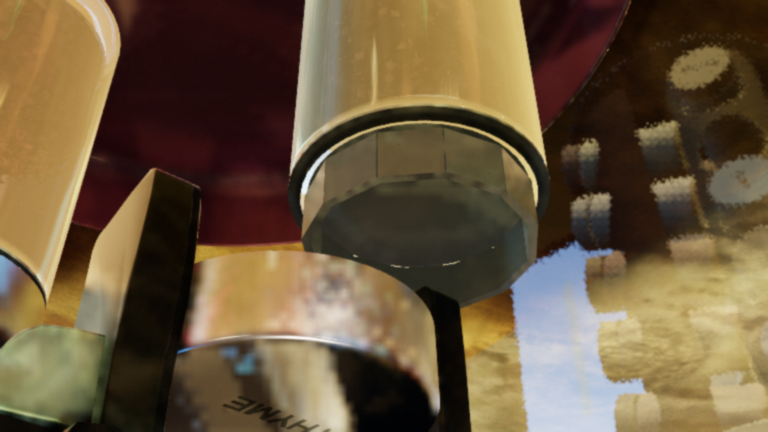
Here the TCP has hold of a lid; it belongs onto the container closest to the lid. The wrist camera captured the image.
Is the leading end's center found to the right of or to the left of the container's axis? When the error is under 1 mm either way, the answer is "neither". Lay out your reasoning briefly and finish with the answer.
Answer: Leading end at (286, 336), container at (420, 250)
Gap along the axis ≈ 15.7 mm
Pushed straight on, it lands at (293, 249)
Its miss has a component of 127.7 px left
Scale that way ≈ 6.33 px/mm
Offset = 127.7 / 6.33 = 20.2 mm
Answer: Left
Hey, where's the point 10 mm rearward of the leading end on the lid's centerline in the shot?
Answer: (282, 399)
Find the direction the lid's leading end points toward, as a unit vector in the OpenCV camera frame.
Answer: [-0.03, -0.79, 0.62]
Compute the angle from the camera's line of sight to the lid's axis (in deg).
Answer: 60
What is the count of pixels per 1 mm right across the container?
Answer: 6.3
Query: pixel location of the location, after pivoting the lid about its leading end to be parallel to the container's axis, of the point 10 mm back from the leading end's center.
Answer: (281, 399)
